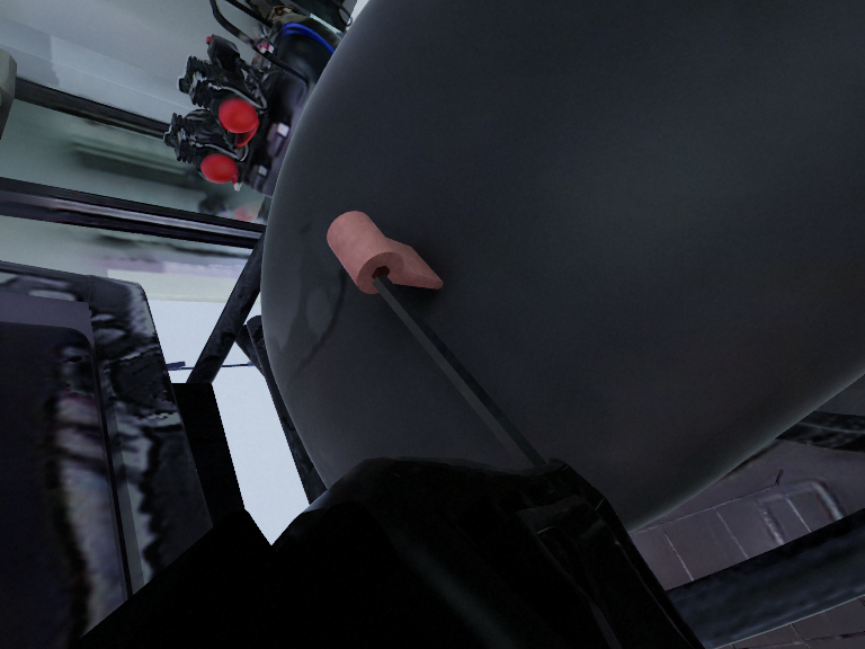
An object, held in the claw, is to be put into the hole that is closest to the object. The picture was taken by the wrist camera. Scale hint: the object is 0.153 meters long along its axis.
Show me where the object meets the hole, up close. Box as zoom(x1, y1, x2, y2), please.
zoom(330, 250, 450, 370)
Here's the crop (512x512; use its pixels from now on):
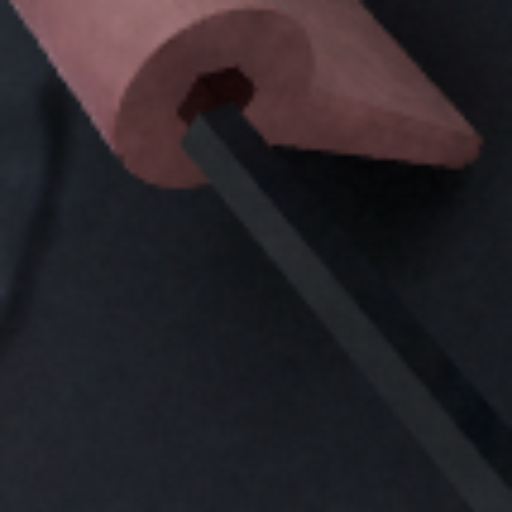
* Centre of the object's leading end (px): (213, 132)
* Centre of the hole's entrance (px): (217, 101)
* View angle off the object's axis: 50 deg
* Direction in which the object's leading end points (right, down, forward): [-0.56, -0.65, 0.51]
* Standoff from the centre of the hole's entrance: 4.2 mm
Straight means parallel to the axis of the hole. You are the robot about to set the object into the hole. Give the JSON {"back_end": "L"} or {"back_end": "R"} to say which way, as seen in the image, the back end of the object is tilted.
{"back_end": "R"}
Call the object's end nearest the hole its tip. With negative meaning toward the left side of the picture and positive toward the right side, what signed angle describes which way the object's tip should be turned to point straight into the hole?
+2°
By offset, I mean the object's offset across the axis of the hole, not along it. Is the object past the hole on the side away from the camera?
No
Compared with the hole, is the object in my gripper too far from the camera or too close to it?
It's too close to the camera.
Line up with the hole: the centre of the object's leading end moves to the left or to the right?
Right
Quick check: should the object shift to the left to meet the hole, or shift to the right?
It should shift to the right.
